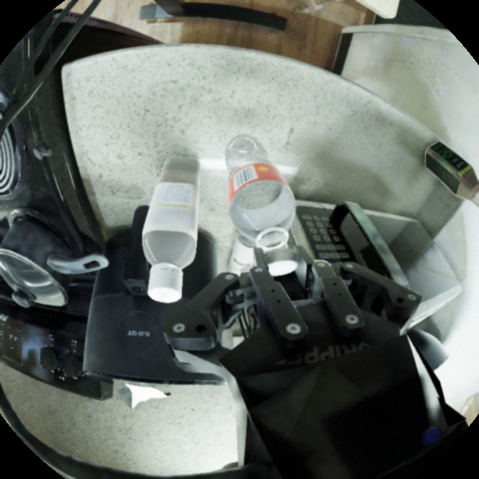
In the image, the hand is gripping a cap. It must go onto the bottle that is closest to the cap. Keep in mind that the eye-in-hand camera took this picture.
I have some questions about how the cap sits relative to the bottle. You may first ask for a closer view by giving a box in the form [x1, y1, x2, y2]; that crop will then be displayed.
[220, 190, 320, 290]
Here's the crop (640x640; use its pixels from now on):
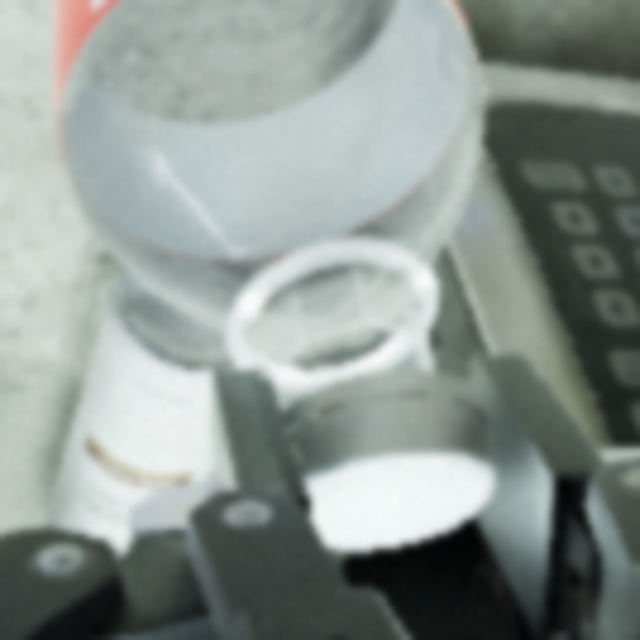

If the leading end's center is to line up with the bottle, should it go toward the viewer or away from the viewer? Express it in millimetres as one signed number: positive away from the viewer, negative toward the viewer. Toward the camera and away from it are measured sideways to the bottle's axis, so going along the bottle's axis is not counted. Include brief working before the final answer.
Leading end at (375, 425), bottle at (351, 379)
Gap along the axis ≈ 4.7 mm
Pushed straight on, it lands at (366, 396)
Its miss has a component of 21.1 px away from the viewer
Scale that way ≈ 4.57 px/mm
Offset = 21.1 / 4.57 = 4.6 mm
=> -4.6

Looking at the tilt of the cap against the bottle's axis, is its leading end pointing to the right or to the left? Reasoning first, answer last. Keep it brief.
Leading end at (375, 425)
10 mm back along its center line: (387, 496)
If it were straight, that would be at (394, 490)
The difference has a component of 8.0 px to the left
At about 8.07 px/mm, that's 8.0 / 8.07 = 1.0 mm
Its tail end leans asin(1.0 / 10) = 6° that way, so its leading end points to the right
=> right

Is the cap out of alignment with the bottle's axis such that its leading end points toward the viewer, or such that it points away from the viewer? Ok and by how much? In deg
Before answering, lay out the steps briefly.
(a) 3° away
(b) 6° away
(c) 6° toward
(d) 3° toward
Leading end at (375, 425)
10 mm back along its center line: (387, 496)
If it were straight, that would be at (394, 490)
The difference has a component of 4.5 px away from the viewer
At about 4.17 px/mm, that's 4.5 / 4.17 = 1.1 mm
Its tail end leans asin(1.1 / 10) = 6° that way, so its leading end points toward the viewer
=> c
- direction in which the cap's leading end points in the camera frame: [-0.06, -0.83, 0.55]
